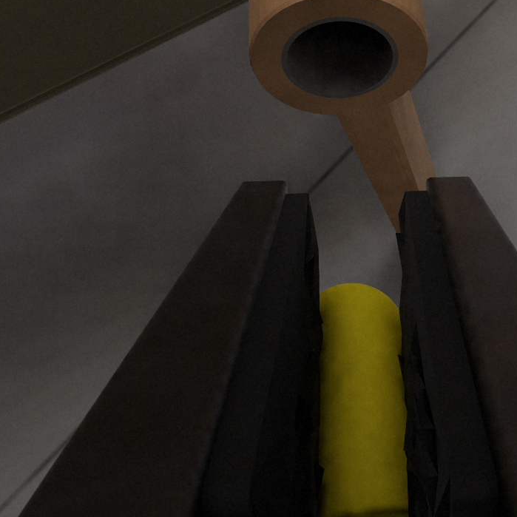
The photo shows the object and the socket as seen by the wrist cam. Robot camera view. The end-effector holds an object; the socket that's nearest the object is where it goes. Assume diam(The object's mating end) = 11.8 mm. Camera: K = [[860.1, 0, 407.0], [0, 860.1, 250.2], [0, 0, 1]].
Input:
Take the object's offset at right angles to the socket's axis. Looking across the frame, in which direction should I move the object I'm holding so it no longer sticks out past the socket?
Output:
To the right.
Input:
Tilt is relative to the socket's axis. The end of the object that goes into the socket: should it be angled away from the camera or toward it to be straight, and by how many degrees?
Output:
Toward the camera, 3°
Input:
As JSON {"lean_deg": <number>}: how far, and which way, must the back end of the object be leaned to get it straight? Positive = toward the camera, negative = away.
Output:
{"lean_deg": -3}
